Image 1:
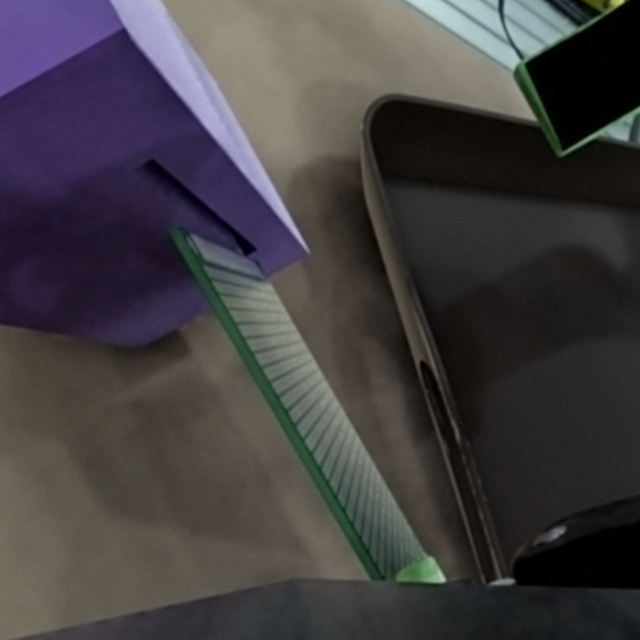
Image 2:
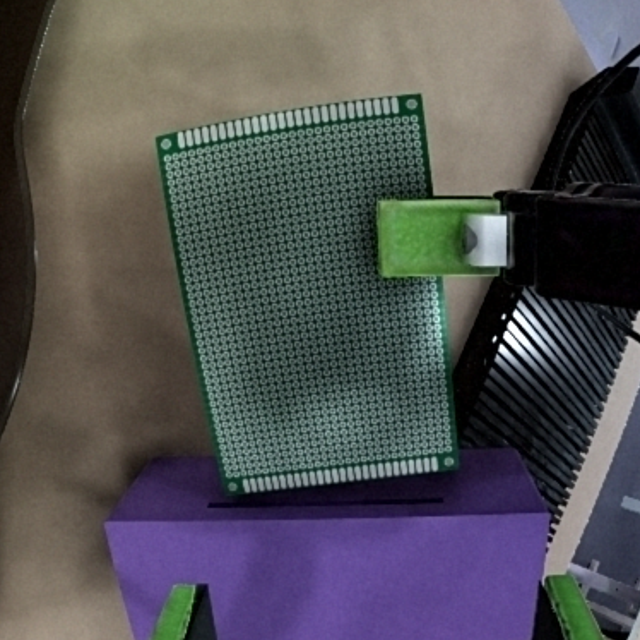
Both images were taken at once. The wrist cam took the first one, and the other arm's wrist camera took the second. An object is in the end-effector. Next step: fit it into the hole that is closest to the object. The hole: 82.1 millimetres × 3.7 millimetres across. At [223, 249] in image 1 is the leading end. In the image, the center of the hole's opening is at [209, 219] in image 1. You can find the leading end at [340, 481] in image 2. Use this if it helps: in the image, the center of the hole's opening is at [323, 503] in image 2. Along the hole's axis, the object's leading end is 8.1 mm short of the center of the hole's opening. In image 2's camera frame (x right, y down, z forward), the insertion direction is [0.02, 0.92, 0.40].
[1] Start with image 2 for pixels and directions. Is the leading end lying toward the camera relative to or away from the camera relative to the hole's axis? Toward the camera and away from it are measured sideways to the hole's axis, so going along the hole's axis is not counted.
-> toward
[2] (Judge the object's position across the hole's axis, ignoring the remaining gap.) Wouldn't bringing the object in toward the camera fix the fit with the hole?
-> No
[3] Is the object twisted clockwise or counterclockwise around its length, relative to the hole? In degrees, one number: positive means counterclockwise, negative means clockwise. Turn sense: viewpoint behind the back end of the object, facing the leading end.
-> 0
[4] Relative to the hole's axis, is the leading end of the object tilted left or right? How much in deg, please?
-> 6 degrees right
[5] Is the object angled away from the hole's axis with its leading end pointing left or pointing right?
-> right
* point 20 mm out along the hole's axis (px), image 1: [258, 306]
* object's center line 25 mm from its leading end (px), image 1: [288, 361]
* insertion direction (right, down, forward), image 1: [-0.48, -0.87, -0.01]
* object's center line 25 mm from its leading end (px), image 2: [329, 412]
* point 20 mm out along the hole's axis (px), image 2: [320, 449]
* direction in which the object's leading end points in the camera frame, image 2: [0.12, 0.91, 0.40]
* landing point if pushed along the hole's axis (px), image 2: [341, 503]
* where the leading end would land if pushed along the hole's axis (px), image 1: [202, 212]
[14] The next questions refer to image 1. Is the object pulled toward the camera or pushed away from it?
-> pulled
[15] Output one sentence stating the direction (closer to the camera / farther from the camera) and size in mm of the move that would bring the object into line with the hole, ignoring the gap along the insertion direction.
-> Move it 6 mm farther from the camera.
